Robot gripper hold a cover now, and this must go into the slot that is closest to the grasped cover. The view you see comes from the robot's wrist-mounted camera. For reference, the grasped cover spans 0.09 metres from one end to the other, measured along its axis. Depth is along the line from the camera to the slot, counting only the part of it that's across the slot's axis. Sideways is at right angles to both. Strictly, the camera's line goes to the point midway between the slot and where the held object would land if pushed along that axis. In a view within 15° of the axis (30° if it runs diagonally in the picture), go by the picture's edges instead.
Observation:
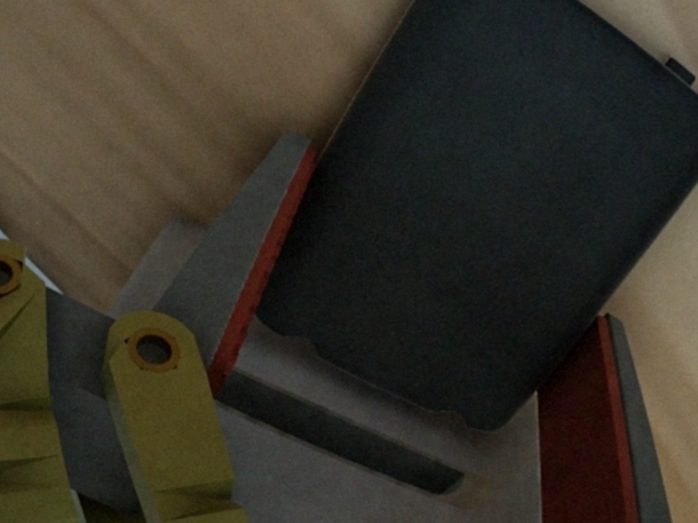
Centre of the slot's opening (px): (320, 428)
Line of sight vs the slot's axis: 42°
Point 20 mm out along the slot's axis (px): (366, 368)
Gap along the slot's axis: 2 mm
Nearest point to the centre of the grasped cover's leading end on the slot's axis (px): (324, 423)
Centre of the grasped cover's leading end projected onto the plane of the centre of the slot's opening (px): (369, 388)
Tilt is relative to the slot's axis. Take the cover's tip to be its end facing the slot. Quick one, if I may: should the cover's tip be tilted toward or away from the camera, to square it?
Away
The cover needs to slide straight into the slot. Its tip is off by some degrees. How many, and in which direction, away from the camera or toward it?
14 degrees, toward the camera.
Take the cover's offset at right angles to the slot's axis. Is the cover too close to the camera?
No.
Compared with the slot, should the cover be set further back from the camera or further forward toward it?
Further forward
